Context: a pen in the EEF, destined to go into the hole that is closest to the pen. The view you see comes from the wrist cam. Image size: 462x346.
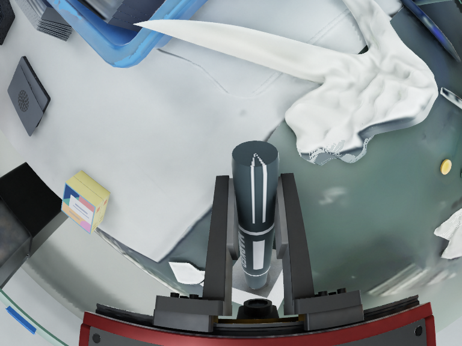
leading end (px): [255, 279]
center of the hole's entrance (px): [258, 279]
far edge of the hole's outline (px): [254, 271]
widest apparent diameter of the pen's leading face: 22 px
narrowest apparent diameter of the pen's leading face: 19 px
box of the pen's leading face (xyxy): [245, 269, 266, 288]
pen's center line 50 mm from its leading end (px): [256, 253]
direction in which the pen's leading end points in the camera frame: [0.09, 0.77, 0.64]
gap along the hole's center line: 9.1 mm
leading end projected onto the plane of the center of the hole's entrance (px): [258, 284]

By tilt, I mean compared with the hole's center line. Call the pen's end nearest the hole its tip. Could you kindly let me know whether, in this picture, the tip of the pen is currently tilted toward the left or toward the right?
The tip is tilted toward the left.

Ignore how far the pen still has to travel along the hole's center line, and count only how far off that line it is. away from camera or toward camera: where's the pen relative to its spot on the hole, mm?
toward camera, 5.7 mm

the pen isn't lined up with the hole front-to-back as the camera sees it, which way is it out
forward, toward the camera

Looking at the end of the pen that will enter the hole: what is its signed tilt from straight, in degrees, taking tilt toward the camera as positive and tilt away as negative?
-19°

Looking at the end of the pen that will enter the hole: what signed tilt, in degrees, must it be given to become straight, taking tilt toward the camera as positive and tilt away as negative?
19°
